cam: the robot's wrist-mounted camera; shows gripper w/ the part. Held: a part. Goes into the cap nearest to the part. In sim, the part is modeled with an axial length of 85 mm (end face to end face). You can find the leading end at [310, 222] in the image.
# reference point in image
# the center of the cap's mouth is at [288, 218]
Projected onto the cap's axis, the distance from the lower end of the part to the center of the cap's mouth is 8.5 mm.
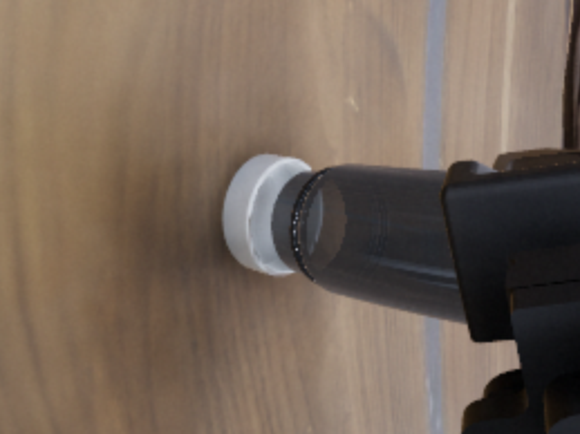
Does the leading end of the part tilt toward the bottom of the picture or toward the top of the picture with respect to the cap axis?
down
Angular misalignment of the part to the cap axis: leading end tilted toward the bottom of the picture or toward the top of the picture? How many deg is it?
down, 2°
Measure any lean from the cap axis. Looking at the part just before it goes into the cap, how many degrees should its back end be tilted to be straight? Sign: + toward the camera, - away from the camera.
-9°
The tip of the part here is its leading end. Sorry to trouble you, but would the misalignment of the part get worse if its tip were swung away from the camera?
Yes
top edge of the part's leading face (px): [319, 171]
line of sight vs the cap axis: 51°
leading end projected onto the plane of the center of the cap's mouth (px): [288, 217]
